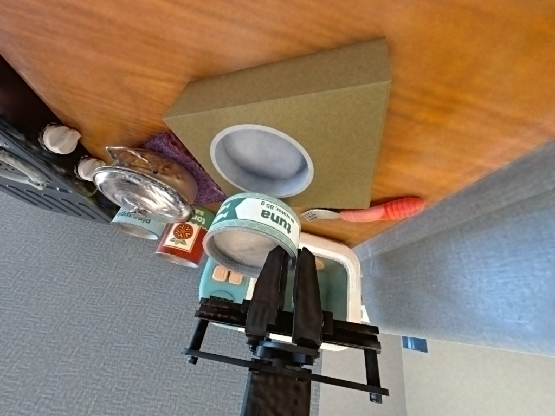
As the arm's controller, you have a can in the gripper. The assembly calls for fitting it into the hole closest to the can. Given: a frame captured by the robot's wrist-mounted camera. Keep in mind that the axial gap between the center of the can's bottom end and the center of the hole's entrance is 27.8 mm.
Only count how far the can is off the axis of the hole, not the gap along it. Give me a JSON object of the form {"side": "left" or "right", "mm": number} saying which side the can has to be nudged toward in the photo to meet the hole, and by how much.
{"side": "left", "mm": 10}
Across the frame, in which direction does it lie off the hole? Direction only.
right
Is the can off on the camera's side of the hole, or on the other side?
the other side
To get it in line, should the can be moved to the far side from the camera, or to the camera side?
To the camera side, 29 mm.
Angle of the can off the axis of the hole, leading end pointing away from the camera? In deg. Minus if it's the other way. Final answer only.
13.2
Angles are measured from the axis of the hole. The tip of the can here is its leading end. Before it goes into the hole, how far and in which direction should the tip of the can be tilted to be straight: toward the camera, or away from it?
13.2° toward the camera
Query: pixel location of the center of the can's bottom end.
x=260, y=222
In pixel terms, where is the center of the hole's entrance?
x=261, y=169
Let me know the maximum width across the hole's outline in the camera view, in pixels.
97 px
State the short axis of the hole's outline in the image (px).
62 px
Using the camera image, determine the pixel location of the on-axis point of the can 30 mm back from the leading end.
x=249, y=255
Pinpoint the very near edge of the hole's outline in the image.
x=270, y=132
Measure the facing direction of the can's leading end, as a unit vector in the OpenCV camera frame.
[0.18, -0.72, 0.67]
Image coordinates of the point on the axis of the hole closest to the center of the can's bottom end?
x=251, y=201
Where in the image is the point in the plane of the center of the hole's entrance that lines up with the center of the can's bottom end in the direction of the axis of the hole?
x=267, y=193
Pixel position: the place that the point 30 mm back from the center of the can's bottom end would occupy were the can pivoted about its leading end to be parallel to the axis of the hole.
x=250, y=259
